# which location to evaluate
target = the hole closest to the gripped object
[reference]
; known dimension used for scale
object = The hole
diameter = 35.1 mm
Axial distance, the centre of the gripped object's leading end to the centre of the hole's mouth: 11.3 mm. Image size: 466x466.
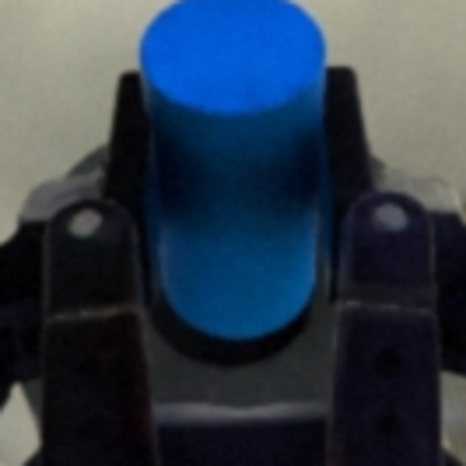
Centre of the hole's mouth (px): x=229, y=283
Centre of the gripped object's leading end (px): x=238, y=272
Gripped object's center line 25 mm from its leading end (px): x=236, y=189
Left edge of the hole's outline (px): x=142, y=284
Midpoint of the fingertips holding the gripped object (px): x=237, y=111
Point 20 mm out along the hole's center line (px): x=228, y=232
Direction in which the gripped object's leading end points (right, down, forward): [0.02, 0.75, 0.66]
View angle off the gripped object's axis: 35.4°
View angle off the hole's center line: 28.0°
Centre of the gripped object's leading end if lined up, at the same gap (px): x=228, y=255
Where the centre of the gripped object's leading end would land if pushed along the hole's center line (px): x=238, y=300
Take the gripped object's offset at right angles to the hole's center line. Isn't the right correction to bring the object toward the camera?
No
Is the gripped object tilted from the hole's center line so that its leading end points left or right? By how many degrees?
0.6° right
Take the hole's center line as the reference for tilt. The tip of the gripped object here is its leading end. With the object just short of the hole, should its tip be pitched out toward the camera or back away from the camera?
Back away from the camera
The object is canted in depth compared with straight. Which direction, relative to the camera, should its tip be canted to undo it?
Away from the camera
